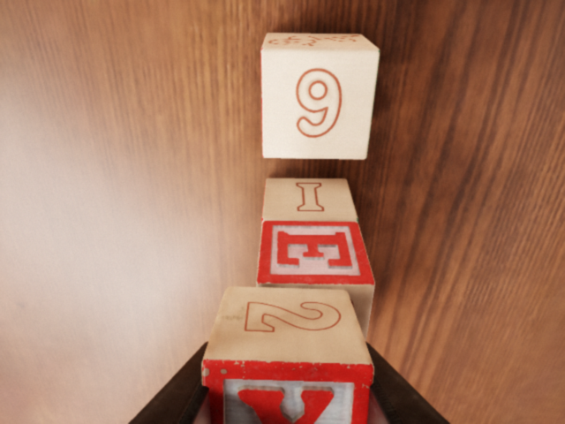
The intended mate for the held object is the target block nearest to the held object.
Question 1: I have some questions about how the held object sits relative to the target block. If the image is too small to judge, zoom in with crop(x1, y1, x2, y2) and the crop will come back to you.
crop(100, 74, 450, 424)
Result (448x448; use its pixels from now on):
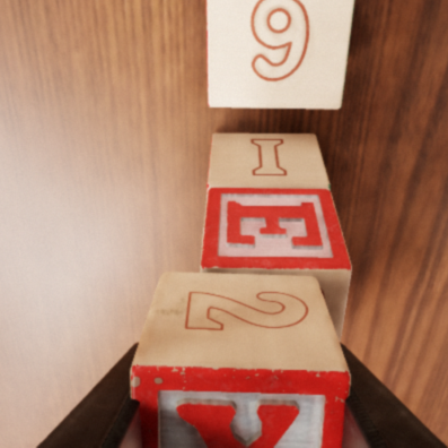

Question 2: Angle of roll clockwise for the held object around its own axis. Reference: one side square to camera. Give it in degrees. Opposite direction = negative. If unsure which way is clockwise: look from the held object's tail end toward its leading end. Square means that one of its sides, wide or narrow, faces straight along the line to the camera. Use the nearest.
2

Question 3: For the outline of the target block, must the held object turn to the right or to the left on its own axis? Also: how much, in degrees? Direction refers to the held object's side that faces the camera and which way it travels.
Left, 1°

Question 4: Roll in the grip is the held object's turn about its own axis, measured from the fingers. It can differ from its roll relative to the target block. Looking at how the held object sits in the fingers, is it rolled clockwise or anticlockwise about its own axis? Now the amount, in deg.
Clockwise, 1°

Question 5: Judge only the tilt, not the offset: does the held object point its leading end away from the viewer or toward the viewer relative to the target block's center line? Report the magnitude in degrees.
Away, 16°

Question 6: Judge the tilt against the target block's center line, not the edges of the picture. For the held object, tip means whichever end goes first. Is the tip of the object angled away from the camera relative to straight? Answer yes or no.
yes
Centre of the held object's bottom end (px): (236, 342)
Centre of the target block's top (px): (272, 325)
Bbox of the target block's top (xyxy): [199, 267, 353, 375]
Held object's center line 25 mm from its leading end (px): (237, 435)
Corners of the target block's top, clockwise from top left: (199, 267), (353, 268), (336, 375), (203, 373)
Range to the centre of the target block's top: 11.1 cm
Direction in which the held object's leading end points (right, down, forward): [0.00, -0.25, 0.97]
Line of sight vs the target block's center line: 46°
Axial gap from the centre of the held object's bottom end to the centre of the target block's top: 0.0047 m
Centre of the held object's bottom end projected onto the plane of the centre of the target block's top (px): (236, 324)
